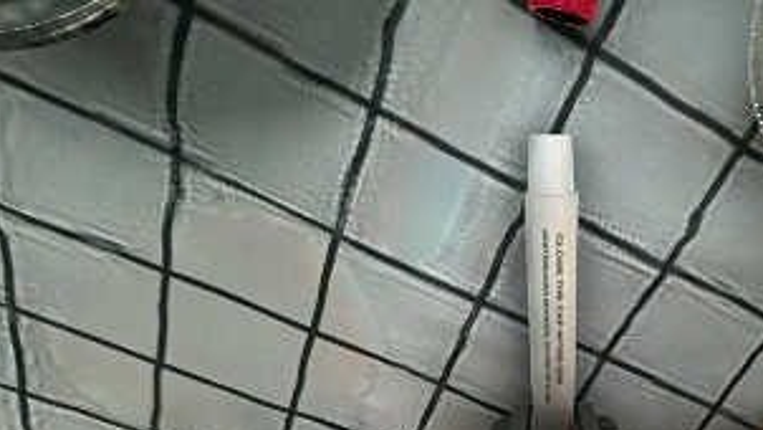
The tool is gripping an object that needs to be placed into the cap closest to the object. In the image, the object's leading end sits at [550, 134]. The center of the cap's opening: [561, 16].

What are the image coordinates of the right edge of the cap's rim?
[589, 22]

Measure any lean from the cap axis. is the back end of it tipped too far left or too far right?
right

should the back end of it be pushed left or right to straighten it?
left

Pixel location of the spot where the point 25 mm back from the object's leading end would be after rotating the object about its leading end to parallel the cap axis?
[533, 230]

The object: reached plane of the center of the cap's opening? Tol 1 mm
No

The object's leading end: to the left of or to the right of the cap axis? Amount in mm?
2 mm right

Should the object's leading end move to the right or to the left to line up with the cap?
Left

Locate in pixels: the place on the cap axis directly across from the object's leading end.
[541, 132]

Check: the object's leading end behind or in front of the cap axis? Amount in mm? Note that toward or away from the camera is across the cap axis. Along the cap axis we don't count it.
Can't tell exactly from this view: somewhere between 9 mm in front and 3 mm behind. A closer look or another angle would help.

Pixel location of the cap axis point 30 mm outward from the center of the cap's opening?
[537, 156]

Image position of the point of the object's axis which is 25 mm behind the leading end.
[551, 232]
